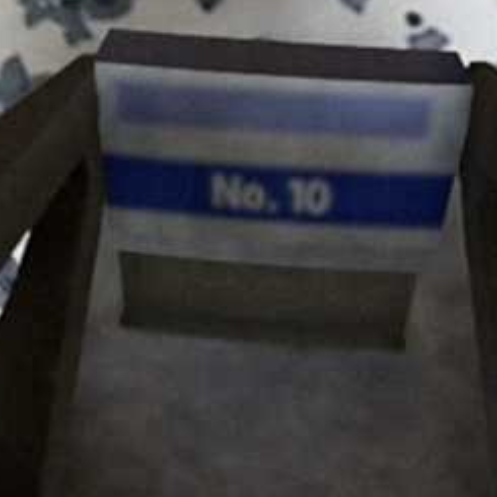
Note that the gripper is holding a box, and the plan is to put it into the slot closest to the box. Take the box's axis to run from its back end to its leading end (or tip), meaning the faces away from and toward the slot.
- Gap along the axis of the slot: 24 mm
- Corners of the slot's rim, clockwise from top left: (117, 249), (418, 271), (427, 350), (98, 326)
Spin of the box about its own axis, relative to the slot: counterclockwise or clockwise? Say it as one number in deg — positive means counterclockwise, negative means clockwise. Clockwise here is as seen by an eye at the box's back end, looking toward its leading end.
1
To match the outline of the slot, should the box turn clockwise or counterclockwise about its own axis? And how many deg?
Clockwise, 1°
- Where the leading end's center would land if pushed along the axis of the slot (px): (266, 314)
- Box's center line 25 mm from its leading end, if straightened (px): (285, 91)
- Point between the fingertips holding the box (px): (284, 92)
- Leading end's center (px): (274, 220)
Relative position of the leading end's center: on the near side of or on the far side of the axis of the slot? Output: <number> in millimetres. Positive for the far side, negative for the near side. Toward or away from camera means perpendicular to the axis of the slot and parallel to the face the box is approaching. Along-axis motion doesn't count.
-3
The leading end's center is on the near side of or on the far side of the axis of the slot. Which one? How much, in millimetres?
Near side, 3 mm
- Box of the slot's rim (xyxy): [98, 249, 427, 350]
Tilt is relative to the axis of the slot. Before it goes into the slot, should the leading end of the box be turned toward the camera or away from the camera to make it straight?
away
